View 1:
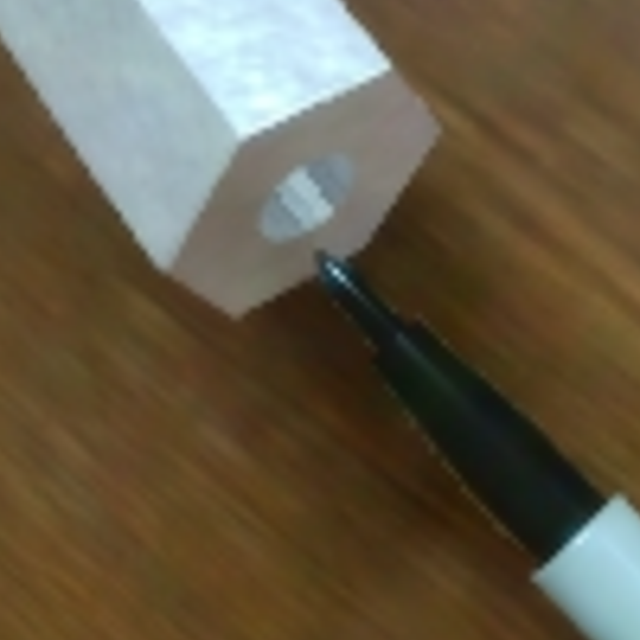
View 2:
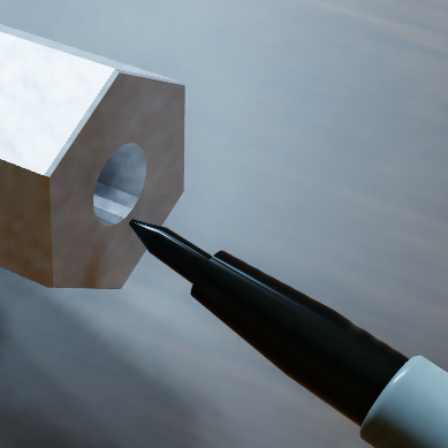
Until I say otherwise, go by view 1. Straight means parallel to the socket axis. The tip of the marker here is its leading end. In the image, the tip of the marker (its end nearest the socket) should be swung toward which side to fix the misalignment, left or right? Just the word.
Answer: right

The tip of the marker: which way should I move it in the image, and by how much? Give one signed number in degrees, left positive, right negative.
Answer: -3°

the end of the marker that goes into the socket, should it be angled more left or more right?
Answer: right

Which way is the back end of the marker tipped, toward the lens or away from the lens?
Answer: Away from the lens

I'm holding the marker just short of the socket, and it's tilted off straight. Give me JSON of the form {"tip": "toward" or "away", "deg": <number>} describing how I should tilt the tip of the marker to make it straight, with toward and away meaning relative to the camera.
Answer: {"tip": "away", "deg": 17}

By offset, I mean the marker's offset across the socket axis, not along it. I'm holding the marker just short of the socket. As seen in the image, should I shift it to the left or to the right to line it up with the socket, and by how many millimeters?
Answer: To the right, 2 mm

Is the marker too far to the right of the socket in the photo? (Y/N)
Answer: N

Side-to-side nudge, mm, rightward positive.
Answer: 2 mm

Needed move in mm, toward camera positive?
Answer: 3 mm
